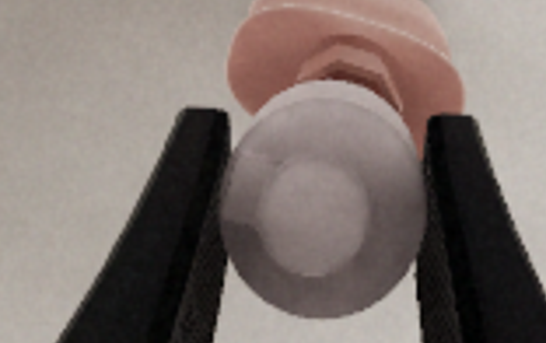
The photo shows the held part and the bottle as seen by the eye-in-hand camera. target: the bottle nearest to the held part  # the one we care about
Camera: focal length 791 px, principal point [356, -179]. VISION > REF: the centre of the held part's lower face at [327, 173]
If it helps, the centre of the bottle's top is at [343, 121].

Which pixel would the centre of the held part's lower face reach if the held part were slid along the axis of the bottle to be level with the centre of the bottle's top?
[333, 121]
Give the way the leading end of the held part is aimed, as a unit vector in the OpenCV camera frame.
[0.01, 0.14, 0.99]
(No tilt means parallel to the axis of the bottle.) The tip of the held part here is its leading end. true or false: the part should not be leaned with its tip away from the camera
true
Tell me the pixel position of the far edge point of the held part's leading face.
[318, 271]
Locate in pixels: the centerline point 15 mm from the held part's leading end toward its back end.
[321, 211]
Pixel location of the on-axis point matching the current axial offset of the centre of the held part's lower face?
[339, 172]
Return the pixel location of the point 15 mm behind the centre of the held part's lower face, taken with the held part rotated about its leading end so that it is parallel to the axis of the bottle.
[322, 220]
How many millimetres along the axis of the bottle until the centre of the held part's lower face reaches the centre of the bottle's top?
23 mm
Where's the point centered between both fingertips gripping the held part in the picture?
[325, 151]
